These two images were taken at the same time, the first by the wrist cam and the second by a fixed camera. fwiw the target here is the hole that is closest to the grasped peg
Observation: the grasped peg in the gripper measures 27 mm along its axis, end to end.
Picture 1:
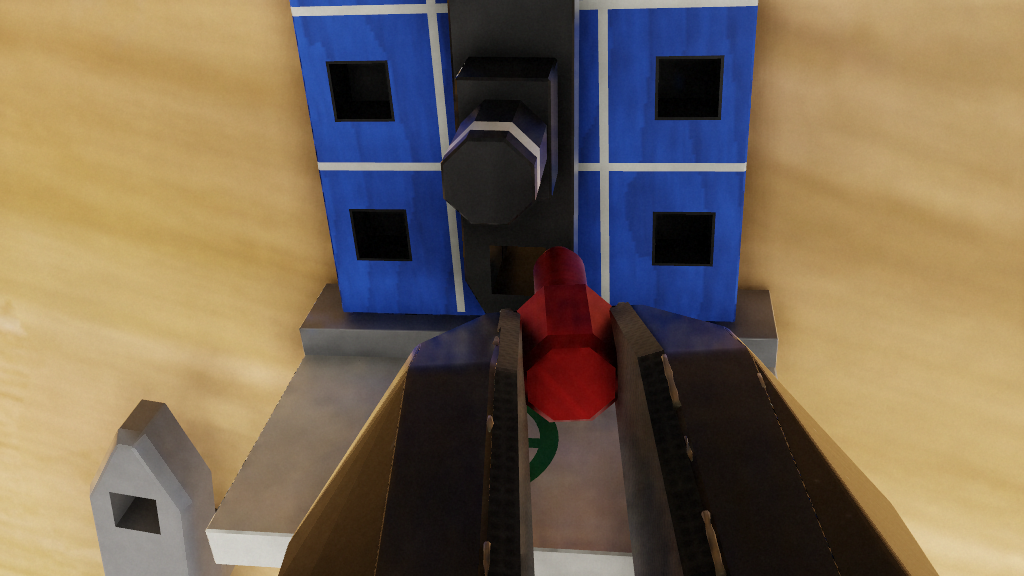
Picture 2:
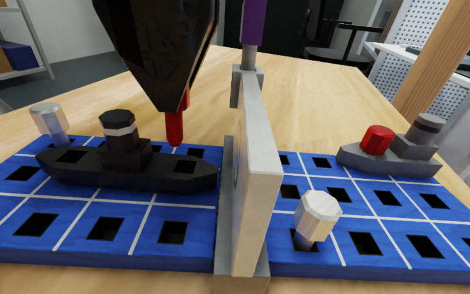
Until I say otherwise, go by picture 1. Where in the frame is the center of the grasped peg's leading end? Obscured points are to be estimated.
(557, 259)

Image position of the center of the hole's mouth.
(518, 271)

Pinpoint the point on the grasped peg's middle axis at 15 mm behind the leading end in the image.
(564, 322)

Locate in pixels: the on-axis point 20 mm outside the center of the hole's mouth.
(495, 355)

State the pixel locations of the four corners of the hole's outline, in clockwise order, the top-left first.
(489, 245), (546, 247), (546, 296), (491, 294)

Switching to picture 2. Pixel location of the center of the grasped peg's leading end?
(175, 145)

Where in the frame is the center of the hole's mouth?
(185, 166)

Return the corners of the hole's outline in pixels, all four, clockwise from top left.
(178, 159), (196, 161), (193, 174), (172, 172)

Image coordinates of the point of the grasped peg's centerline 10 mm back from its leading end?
(174, 121)

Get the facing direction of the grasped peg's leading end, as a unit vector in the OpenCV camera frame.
[-0.08, 0.89, 0.45]

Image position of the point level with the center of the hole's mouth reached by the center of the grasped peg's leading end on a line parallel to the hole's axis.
(176, 156)

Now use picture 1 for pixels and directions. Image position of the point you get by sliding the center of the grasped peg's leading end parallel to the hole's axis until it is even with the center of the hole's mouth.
(561, 239)

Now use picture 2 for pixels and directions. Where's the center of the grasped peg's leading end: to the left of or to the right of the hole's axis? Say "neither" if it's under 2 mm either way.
left

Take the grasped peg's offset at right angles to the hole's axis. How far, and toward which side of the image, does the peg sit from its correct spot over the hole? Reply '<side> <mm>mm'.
left 3mm

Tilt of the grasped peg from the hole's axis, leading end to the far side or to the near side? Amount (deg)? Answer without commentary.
8.4 degrees to the near side

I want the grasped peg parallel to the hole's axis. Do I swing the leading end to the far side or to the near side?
far side

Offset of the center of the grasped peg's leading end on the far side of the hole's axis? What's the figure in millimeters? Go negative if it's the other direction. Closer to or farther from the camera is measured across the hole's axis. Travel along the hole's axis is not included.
7

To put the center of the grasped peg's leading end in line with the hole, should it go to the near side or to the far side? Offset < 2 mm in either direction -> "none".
near side

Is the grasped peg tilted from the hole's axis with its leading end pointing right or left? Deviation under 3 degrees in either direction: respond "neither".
neither

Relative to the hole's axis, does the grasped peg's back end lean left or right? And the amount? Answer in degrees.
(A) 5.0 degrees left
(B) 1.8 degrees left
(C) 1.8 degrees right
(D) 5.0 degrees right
C
